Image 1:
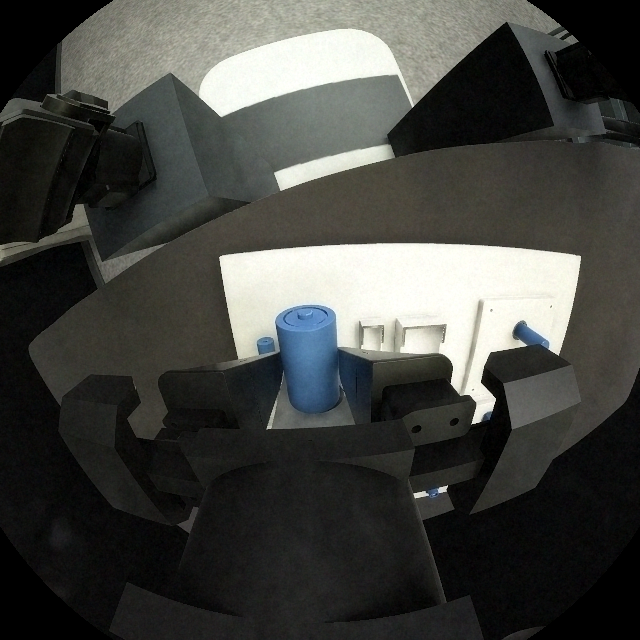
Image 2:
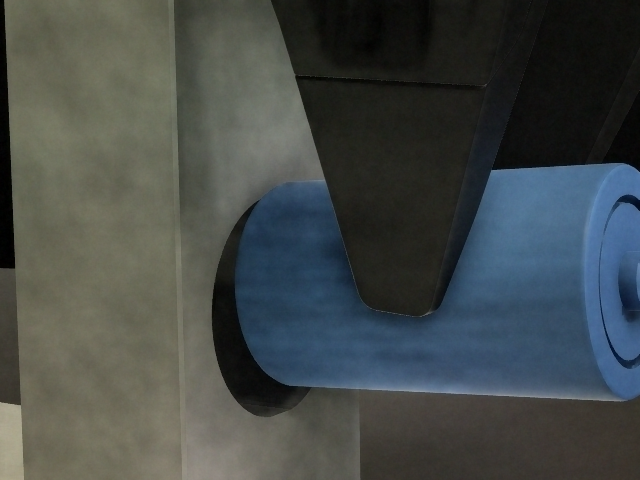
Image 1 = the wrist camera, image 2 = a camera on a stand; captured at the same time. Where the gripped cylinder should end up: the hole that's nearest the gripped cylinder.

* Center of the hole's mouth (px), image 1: [316, 394]
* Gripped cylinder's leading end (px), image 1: [314, 396]
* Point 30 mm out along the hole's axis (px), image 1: [311, 356]
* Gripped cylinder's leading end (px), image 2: [291, 283]
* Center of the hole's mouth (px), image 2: [278, 305]
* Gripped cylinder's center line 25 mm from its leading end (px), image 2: [424, 282]
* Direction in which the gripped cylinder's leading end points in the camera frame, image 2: [-0.83, 0.02, 0.55]
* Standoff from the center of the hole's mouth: 1.9 mm
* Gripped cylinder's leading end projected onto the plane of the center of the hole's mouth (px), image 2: [282, 282]
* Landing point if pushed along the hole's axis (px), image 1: [314, 398]
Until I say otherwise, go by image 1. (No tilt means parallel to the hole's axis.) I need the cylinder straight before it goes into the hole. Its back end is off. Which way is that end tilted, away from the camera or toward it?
Toward the camera.
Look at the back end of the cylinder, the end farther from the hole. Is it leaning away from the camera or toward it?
Toward it
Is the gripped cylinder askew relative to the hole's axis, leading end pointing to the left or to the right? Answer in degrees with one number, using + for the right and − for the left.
-1
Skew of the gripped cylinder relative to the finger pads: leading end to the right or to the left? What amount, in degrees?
0 degrees
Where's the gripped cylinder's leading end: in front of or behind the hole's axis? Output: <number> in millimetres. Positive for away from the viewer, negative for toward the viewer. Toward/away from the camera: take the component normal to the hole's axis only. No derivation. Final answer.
-3.4
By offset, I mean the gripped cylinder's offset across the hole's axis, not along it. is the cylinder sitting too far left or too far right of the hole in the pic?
too far left
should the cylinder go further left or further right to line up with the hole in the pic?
further right
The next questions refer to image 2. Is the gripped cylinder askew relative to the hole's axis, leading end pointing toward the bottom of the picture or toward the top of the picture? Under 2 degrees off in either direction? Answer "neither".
Down
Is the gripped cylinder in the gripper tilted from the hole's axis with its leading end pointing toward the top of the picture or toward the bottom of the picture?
Down
